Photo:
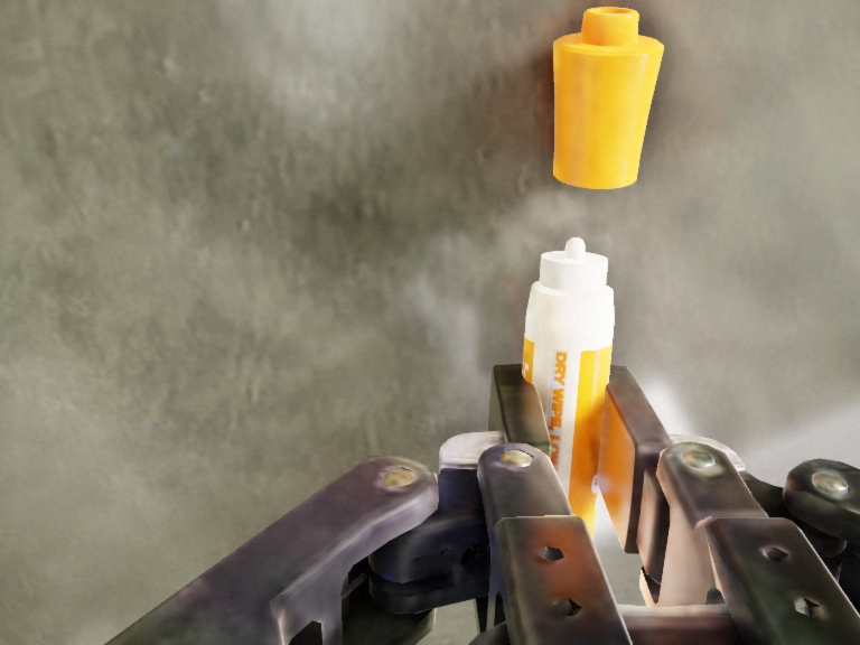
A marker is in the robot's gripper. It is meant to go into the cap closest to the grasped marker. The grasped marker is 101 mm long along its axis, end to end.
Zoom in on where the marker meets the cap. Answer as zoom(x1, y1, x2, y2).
zoom(330, 100, 730, 500)
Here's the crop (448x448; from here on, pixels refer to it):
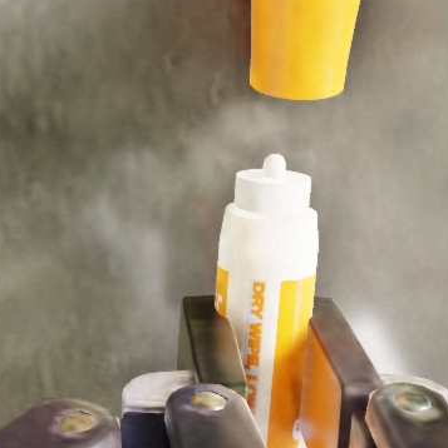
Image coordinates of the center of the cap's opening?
(296, 83)
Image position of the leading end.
(275, 153)
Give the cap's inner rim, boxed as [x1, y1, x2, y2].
[253, 70, 338, 98]
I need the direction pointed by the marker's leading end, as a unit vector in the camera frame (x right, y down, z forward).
[0.03, -0.96, -0.29]
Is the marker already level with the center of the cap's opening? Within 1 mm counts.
no
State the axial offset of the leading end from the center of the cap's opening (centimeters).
1.15
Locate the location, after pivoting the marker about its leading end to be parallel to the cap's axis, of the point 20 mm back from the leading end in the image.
(265, 255)
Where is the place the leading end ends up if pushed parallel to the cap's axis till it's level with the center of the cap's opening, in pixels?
(281, 89)
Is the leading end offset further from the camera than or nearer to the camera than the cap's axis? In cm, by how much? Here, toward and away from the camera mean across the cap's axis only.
0.33 cm nearer
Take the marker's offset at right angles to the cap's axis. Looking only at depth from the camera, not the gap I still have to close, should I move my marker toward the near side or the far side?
Toward the far side.
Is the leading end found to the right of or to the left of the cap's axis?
left
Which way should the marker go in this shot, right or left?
It should go right.
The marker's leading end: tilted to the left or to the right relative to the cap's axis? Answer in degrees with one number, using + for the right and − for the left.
-1
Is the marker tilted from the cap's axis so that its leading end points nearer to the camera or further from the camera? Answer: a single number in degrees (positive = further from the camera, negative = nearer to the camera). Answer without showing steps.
13
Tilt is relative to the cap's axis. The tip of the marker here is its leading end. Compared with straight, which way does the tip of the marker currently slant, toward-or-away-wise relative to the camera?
Away from the camera
